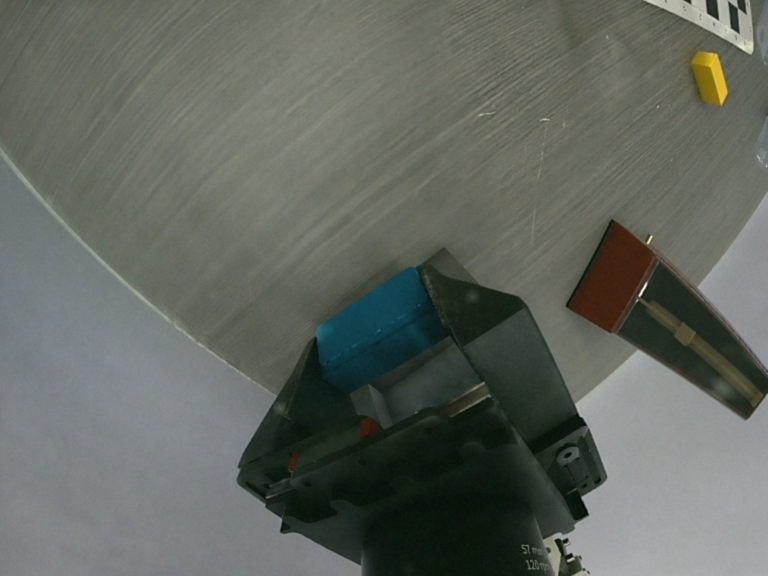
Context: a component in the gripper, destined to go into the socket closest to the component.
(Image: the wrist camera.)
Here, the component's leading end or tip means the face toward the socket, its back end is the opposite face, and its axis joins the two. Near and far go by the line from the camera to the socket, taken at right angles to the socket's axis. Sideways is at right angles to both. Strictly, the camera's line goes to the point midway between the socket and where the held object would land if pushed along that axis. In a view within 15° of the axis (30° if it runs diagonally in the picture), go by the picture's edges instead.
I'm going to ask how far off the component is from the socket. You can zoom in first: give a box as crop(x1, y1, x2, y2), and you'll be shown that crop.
crop(290, 250, 540, 500)
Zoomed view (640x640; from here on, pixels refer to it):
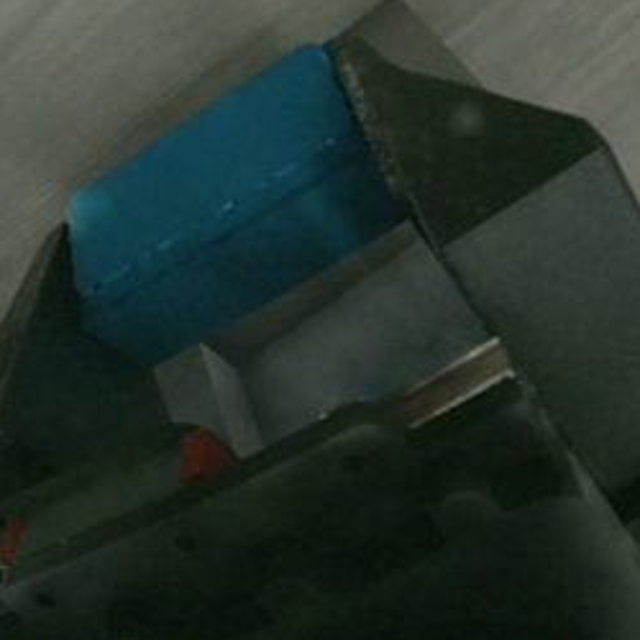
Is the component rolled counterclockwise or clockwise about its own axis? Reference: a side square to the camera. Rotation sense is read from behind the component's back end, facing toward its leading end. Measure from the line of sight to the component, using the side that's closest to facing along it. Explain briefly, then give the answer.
Across its leading end, its midline runs from [137, 309] to [404, 146]
Square to the camera, that would run from [152, 348] to [376, 115]
So it's rolled about 21° clockwise
=> Clockwise
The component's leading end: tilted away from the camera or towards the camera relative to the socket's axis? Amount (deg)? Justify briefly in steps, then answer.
If it were straight, the component would be seen about 49° from end-on
It's seen about 46° from end-on
Its back end leans 49 - 46 = 3° towards the camera, so its leading end points away from the camera
=> Away, 3°
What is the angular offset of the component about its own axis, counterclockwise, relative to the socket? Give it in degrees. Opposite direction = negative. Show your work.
Across its leading end, its midline runs from [137, 309] to [404, 146]
Matched to the socket, that would run from [139, 320] to [398, 136]
So it's rolled about 6° clockwise
=> -6
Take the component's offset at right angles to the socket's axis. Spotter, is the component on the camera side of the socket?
No
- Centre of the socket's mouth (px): [350, 311]
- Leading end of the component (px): [265, 232]
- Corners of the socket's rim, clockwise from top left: [199, 341], [450, 159], [532, 268], [239, 468]
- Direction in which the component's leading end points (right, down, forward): [0.54, 0.60, 0.60]
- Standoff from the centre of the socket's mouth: 19.0 mm
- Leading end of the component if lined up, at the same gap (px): [299, 264]
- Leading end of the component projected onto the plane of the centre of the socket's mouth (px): [315, 279]
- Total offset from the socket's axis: 13.2 mm
